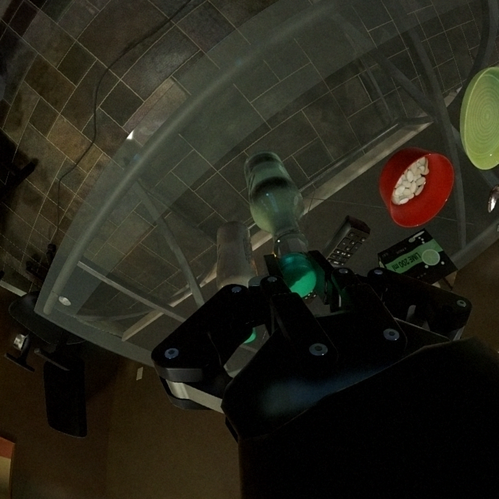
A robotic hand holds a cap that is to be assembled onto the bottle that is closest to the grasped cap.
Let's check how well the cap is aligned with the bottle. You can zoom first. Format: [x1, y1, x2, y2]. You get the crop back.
[250, 210, 350, 310]
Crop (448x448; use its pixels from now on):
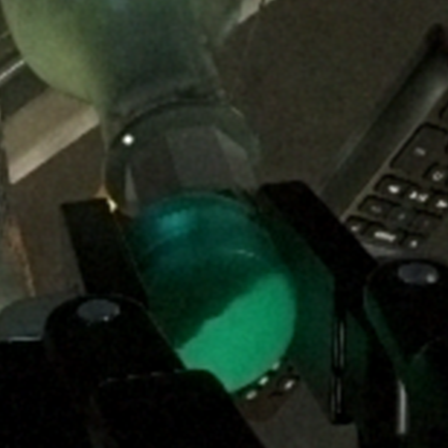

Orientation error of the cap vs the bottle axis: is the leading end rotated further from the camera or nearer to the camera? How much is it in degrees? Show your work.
If it were straight, the cap would be seen about 49° from end-on
It's seen about 31° from end-on
Its back end leans 49 - 31 = 18° nearer to the camera, so its leading end points further from the camera
Answer: 18° further

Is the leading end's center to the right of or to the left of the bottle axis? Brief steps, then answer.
Leading end at (189, 268), bottle at (203, 229)
Gap along the axis ≈ 6.5 mm
Pushed straight on, it lands at (180, 238)
Its miss has a component of 24.5 px to the left
Scale that way ≈ 6.45 px/mm
Offset = 24.5 / 6.45 = 3.8 mm
Answer: Left

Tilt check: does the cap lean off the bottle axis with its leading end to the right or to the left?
Left
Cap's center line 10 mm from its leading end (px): (203, 301)
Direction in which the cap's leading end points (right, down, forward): [-0.05, -0.40, 0.92]
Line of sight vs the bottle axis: 48°
